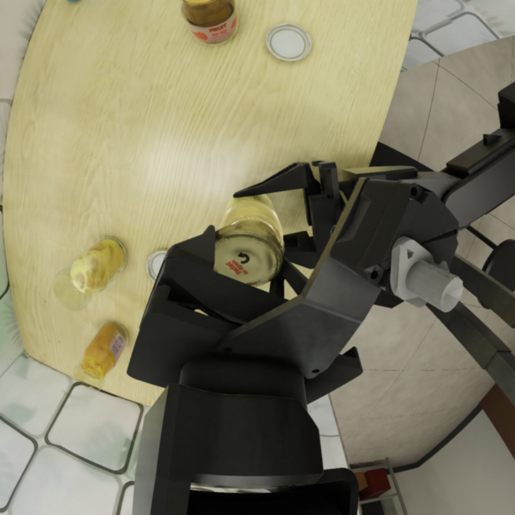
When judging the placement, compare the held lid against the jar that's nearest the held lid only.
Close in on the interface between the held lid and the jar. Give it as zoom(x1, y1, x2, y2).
zoom(190, 160, 330, 300)
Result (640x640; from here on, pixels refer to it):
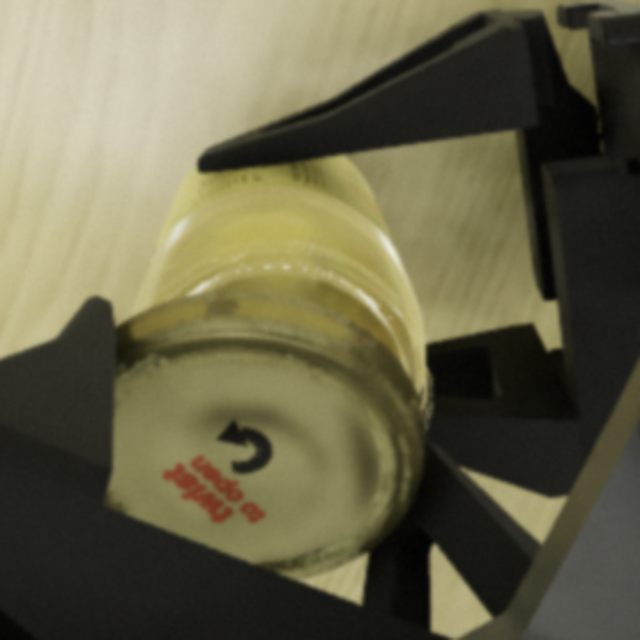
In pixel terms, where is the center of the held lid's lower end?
(244, 434)
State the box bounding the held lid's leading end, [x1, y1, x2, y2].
[66, 288, 424, 554]
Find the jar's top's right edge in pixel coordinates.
(429, 410)
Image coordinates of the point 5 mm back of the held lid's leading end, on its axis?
(242, 456)
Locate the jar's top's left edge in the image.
(124, 404)
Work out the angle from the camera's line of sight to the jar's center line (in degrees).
21°
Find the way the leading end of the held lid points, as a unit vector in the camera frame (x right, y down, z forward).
[0.01, -0.68, 0.74]
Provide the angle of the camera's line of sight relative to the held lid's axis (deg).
42°
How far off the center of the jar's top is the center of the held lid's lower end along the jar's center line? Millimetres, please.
12.1 mm
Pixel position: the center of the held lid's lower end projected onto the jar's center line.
(277, 435)
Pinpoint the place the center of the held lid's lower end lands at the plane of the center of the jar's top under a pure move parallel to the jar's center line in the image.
(246, 406)
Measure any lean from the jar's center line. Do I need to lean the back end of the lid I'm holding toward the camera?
Yes.
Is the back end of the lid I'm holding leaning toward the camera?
No.
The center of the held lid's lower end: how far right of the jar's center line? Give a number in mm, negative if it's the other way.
-5.1
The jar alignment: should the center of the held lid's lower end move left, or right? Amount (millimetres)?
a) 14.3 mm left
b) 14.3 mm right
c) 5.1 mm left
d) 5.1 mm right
d
